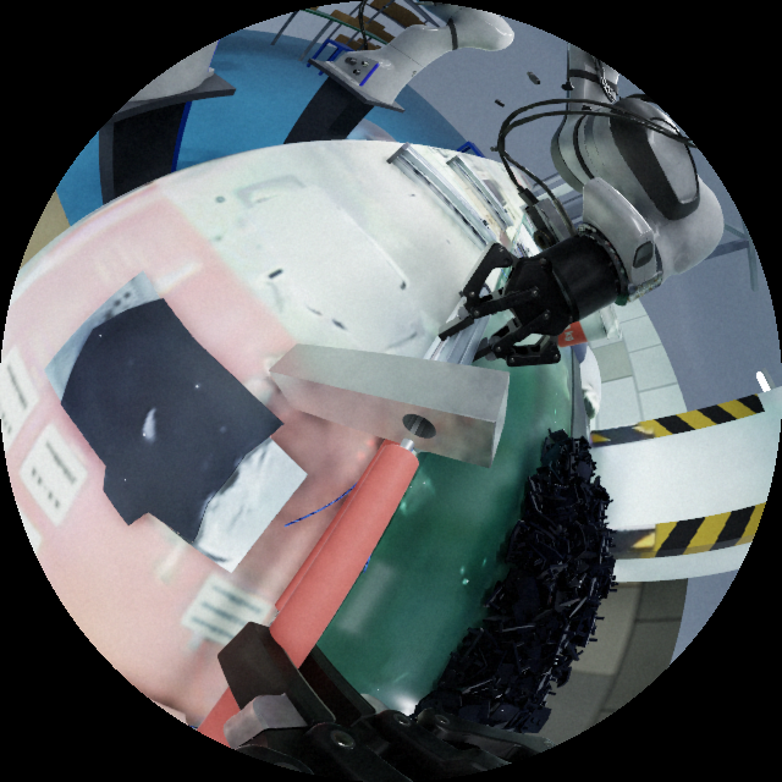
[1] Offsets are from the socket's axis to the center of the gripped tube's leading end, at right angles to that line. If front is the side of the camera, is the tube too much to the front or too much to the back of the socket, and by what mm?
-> Too much to the front, 3 mm.
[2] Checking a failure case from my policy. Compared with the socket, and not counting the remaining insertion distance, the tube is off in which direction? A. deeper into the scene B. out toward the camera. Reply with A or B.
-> B
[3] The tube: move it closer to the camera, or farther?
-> Farther
